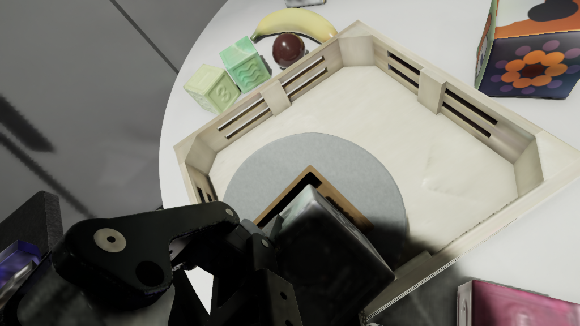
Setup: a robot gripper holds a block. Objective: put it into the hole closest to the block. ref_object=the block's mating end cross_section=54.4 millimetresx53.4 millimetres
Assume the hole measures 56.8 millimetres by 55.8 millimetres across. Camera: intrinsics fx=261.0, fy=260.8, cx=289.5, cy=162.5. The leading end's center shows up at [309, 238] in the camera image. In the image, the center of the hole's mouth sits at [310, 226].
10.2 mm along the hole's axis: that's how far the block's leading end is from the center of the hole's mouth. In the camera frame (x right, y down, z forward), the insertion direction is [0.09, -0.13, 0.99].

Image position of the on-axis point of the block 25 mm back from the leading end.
[311, 254]

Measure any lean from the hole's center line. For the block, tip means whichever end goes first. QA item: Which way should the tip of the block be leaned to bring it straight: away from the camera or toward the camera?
The tip should be leaned 4° toward the camera.

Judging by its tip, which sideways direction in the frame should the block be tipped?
Right

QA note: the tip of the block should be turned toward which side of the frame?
Right

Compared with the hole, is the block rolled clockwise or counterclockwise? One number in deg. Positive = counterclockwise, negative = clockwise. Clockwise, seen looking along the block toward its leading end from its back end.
0

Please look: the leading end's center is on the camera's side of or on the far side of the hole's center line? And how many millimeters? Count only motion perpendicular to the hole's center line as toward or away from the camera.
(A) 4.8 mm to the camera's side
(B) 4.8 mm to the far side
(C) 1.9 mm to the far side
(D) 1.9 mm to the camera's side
B

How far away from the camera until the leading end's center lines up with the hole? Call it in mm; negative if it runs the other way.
-4.8

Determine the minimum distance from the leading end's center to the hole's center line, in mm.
4.8
